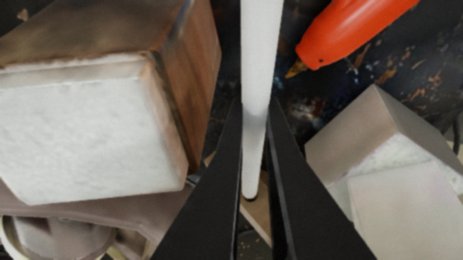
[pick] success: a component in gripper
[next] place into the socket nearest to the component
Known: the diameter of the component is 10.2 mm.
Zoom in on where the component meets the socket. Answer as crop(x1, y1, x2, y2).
crop(210, 130, 310, 230)
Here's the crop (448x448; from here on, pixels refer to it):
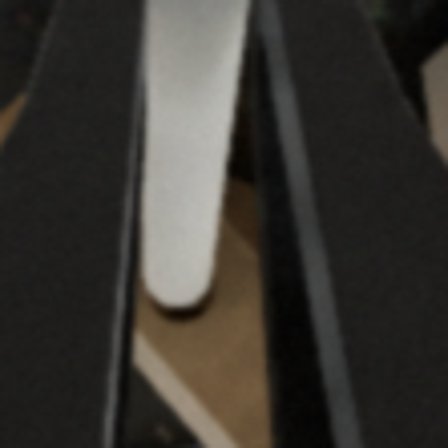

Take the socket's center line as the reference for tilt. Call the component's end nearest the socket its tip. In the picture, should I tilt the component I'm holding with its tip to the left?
No

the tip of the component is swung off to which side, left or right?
left

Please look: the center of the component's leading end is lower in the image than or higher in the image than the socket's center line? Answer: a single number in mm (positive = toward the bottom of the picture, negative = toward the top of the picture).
0.1

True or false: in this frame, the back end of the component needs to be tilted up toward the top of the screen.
False

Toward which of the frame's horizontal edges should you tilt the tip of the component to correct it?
Toward the top edge
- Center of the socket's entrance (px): (180, 287)
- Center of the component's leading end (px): (177, 275)
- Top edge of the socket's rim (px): (180, 253)
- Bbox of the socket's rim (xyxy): [146, 254, 215, 322]
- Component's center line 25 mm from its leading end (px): (180, 227)
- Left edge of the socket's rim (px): (146, 288)
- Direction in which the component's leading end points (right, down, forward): [0.03, 0.42, 0.91]
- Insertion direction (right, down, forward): [0.09, 0.38, 0.92]
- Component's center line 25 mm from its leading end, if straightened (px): (168, 235)
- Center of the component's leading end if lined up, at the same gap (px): (178, 274)
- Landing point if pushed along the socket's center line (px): (179, 288)
